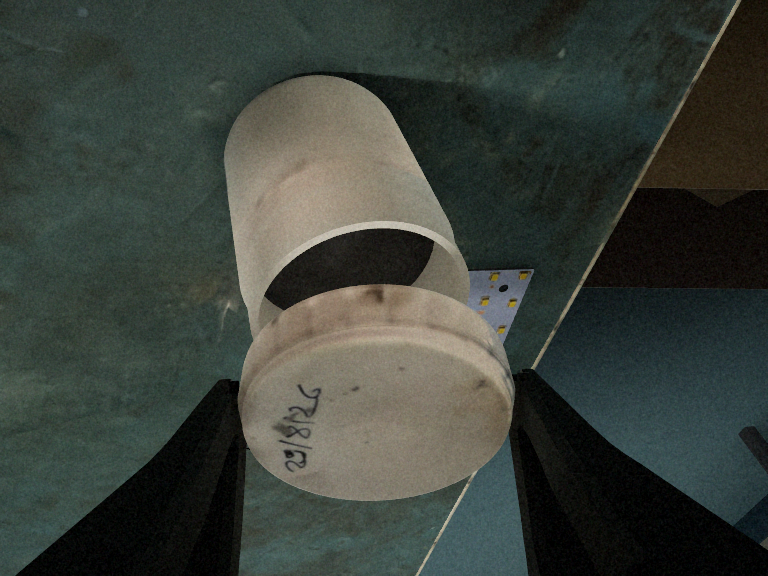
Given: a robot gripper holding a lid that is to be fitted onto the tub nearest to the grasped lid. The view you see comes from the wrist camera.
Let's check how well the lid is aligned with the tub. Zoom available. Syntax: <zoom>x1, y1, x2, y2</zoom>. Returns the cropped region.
<zoom>100, 130, 510, 540</zoom>
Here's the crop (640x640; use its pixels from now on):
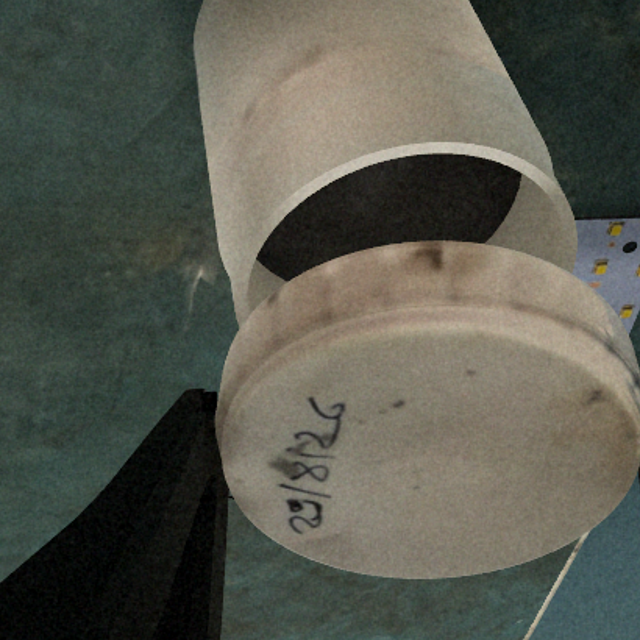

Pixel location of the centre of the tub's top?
(411, 282)

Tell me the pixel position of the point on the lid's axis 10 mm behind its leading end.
(433, 440)

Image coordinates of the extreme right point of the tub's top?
(578, 229)

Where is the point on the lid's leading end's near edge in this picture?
(385, 241)

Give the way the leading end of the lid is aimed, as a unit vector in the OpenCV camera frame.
[-0.05, -0.68, 0.73]

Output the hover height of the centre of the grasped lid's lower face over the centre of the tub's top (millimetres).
10.4

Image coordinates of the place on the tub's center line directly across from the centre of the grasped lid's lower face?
(427, 332)

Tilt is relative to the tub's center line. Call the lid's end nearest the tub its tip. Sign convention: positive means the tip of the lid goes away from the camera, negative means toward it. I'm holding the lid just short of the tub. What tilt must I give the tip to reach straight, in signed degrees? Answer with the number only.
-3

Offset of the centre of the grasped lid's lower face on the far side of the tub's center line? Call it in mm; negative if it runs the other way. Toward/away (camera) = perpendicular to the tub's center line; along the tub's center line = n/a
12.7

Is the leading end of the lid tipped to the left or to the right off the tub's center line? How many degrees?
11 degrees right

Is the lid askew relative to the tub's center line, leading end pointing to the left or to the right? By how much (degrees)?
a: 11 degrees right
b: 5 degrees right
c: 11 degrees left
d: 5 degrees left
a
